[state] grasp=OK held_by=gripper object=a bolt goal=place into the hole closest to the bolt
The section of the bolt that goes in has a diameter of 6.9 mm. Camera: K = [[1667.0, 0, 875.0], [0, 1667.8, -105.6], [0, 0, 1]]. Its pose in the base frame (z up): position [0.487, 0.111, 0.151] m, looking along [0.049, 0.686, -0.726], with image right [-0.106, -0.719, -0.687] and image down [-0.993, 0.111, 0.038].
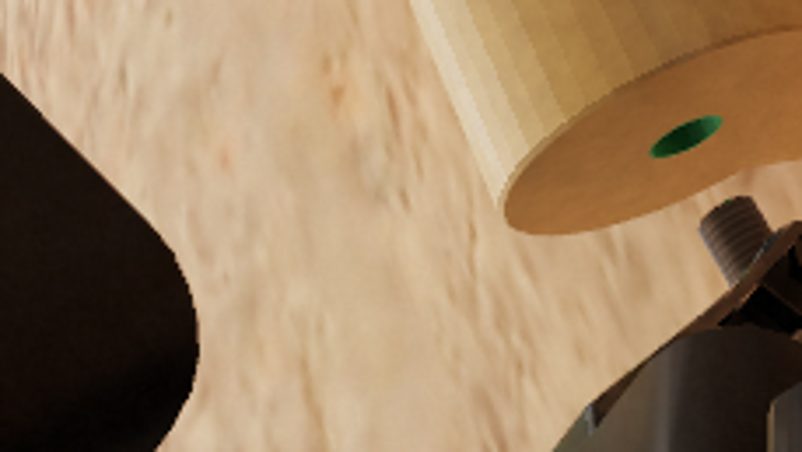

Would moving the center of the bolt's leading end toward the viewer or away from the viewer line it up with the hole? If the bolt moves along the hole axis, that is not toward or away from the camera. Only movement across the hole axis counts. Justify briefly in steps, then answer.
Leading end at (722, 210), hole at (686, 137)
Gap along the axis ≈ 8.1 mm
Pushed straight in, it lands at (691, 145)
Its miss has a component of 10.0 px away from the viewer
Scale that way ≈ 2.96 px/mm
Offset = 10.0 / 2.96 = 3.4 mm
Answer: toward

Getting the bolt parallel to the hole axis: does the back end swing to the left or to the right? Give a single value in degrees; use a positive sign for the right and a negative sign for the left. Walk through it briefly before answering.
Leading end at (722, 210)
10 mm back along its center line: (769, 289)
If it were straight, that would be at (763, 294)
The difference has a component of 7.9 px to the right
At about 9.69 px/mm, that's 7.9 / 9.69 = 0.8 mm
Its back end leans asin(0.8 / 10) = 5° that way, so its leading end points to the left
Answer: -5

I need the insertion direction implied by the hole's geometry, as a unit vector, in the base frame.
[0.86, 0.51, 0.00]

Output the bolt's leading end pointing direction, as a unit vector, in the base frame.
[0.83, 0.56, 0.06]

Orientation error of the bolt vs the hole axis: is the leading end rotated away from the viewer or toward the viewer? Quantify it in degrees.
0°

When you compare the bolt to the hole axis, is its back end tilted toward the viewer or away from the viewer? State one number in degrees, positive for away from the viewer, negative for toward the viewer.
0
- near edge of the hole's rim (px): (680, 125)
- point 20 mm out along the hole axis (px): (766, 304)
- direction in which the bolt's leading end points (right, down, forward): [-0.53, -0.76, 0.38]
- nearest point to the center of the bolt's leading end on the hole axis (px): (718, 203)
